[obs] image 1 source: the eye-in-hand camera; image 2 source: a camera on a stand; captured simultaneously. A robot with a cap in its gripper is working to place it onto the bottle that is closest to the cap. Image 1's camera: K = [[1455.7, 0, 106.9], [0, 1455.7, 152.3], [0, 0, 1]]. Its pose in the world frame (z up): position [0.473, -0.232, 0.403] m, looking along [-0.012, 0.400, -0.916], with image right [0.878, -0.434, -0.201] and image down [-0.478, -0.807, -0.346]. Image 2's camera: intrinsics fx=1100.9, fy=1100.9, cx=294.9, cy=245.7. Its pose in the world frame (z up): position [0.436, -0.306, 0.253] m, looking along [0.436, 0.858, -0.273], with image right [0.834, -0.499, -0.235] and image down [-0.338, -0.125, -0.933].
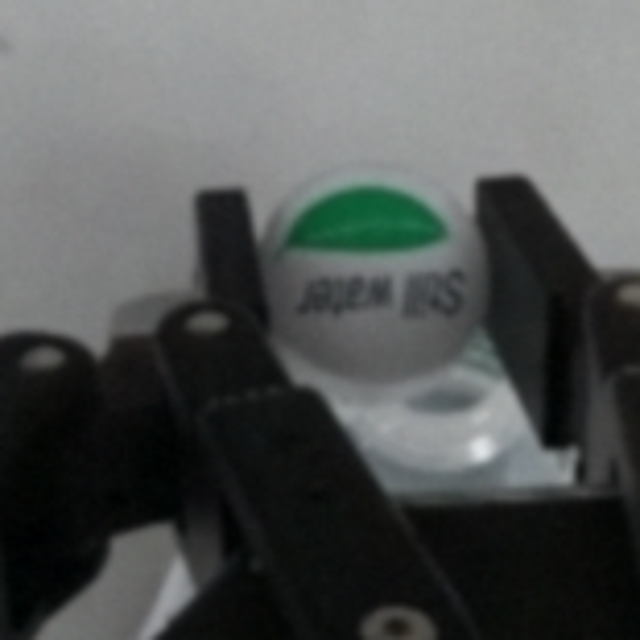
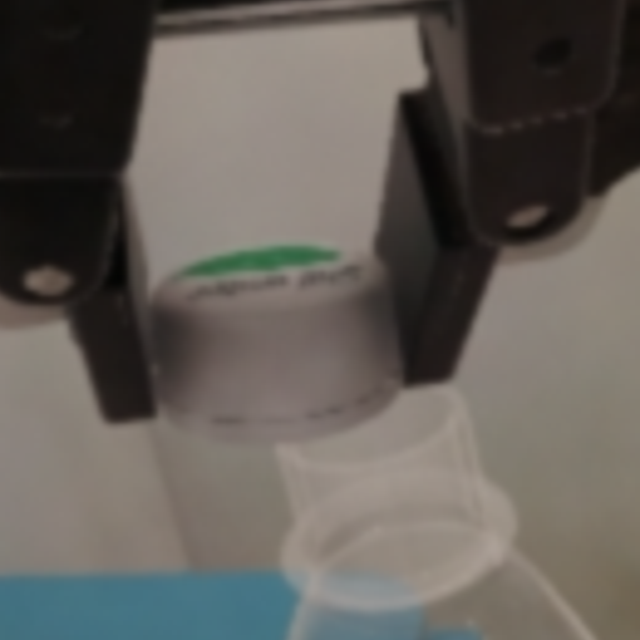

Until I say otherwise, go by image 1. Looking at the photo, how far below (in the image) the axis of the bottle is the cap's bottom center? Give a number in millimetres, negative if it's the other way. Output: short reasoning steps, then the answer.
Bottom at (361, 296), bottle at (436, 339)
Gap along the axis ≈ 4.9 mm
Pushed straight on, it lands at (362, 304)
Its miss has a component of 38.6 px toward the top of the picture
Scale that way ≈ 6.69 px/mm
Offset = 38.6 / 6.69 = 5.8 mm
Answer: -5.8
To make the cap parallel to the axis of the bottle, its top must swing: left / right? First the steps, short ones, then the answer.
Bottom at (361, 296)
10 mm back along its center line: (369, 279)
If it were straight, that would be at (358, 277)
The difference has a component of 10.9 px right
At about 7.33 px/mm, that's 10.9 / 7.33 = 1.5 mm
Its top leans asin(1.5 / 10) = 9° that way, so its bottom points left
Answer: Left
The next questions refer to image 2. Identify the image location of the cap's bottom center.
(280, 389)
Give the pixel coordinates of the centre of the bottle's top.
(369, 420)
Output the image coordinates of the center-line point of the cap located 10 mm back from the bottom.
(273, 319)
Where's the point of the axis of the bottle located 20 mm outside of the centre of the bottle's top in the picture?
(334, 279)
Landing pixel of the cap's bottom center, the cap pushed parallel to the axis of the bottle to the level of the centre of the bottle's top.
(289, 421)
